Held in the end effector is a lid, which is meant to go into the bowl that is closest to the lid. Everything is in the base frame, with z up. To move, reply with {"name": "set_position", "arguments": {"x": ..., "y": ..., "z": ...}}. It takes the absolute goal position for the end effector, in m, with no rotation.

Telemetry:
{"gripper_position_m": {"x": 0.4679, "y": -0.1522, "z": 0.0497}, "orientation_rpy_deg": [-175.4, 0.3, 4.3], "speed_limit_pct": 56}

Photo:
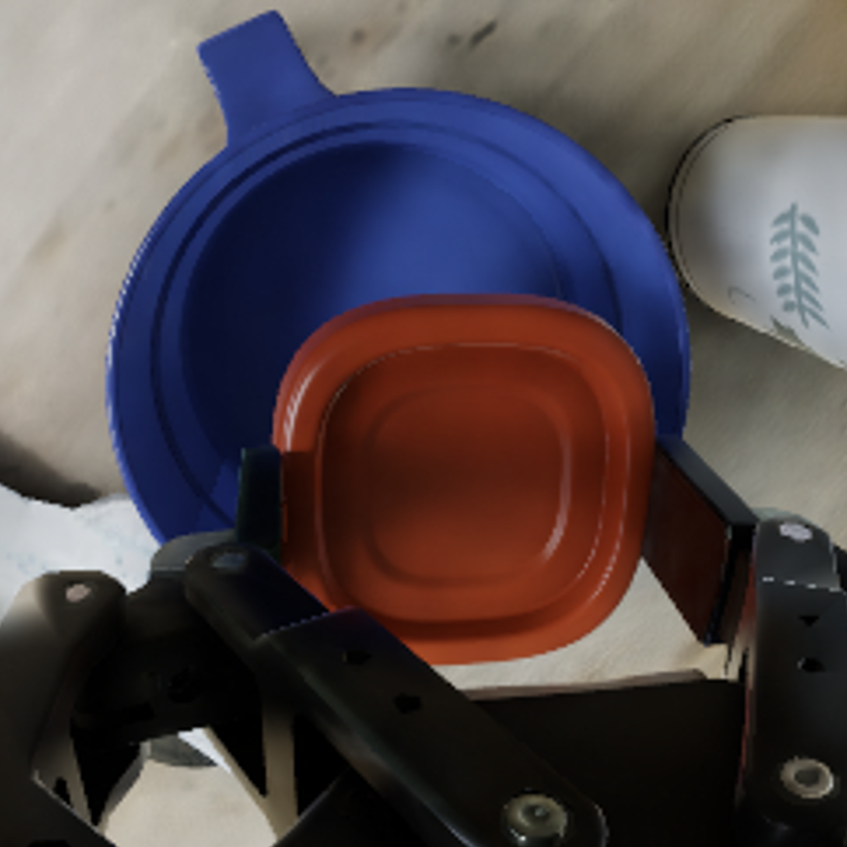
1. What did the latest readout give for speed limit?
56%
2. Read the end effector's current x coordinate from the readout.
0.4679
